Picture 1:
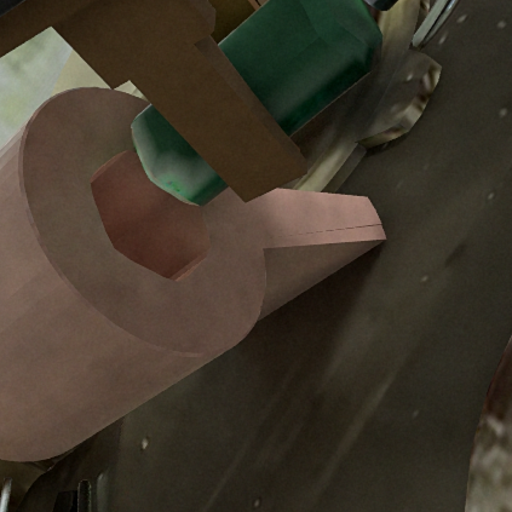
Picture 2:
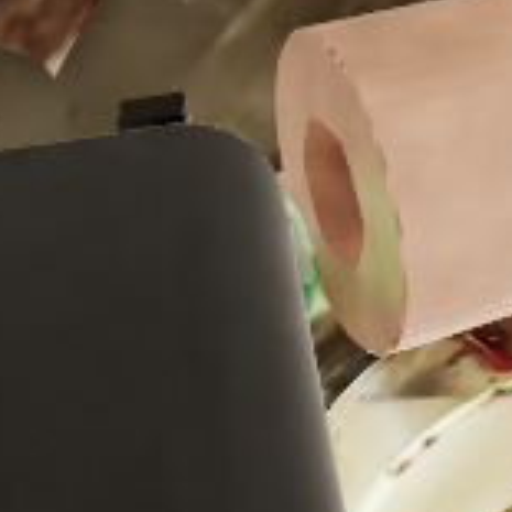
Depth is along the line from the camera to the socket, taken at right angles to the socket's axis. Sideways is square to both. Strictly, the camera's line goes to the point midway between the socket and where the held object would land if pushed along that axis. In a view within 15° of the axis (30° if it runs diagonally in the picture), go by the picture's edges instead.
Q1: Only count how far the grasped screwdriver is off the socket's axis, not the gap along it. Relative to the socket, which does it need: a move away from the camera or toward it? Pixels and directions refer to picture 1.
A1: toward
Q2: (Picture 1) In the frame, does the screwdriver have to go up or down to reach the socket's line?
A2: It has to go down in the frame.
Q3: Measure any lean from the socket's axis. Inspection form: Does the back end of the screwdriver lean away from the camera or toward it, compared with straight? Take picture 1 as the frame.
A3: The back end leans 5° away from the camera.
